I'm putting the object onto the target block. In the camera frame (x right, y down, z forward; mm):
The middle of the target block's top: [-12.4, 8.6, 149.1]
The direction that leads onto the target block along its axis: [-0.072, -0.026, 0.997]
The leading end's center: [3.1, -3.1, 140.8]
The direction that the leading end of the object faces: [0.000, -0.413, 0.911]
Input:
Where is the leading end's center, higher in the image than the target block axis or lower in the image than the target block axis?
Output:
Higher

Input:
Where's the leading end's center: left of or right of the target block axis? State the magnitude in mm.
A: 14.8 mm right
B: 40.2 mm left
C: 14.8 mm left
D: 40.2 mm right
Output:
A

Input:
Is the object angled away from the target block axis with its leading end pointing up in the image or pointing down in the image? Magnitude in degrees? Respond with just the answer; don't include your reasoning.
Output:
Up, 23 degrees

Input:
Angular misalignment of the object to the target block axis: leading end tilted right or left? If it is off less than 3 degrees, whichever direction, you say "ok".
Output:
Right
